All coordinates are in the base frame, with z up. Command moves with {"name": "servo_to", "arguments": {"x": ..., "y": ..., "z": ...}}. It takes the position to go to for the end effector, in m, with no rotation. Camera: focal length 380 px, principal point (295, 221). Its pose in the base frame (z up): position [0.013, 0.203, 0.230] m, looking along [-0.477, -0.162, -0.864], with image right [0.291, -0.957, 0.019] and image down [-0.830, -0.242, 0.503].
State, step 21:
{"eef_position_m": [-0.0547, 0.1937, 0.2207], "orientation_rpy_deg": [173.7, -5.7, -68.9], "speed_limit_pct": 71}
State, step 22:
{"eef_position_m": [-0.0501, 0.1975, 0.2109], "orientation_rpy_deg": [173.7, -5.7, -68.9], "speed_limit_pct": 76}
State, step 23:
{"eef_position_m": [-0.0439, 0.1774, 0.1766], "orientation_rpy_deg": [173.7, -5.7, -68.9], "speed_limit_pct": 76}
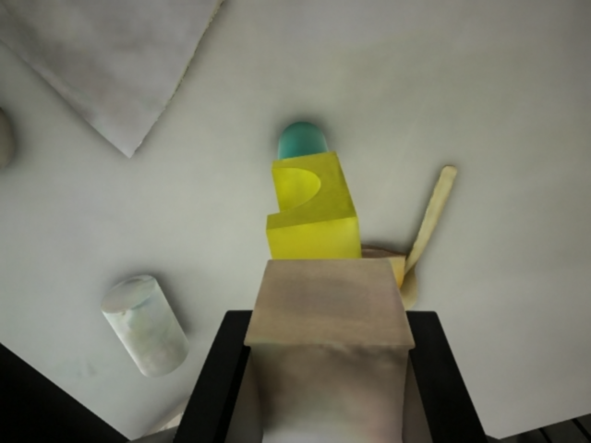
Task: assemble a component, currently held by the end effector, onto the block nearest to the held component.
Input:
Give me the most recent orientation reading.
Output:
[173.7, -5.7, -68.9]

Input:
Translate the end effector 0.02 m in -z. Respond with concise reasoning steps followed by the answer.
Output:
Now at [-0.0439, 0.1774, 0.1766]
Move by [0.0000, 0.0000, -0.0200]
x: -0.0439 + 0.0000 = -0.0439
y: 0.1774 + 0.0000 = 0.1774
z: 0.1766 - 0.0200 = 0.1566
Answer: {"name": "servo_to", "arguments": {"x": -0.0439, "y": 0.1774, "z": 0.1566}}

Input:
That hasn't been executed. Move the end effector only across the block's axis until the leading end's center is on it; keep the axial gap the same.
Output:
{"name": "servo_to", "arguments": {"x": -0.0528, "y": 0.1751, "z": 0.1766}}

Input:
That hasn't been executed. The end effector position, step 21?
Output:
[-0.0547, 0.1937, 0.2207]
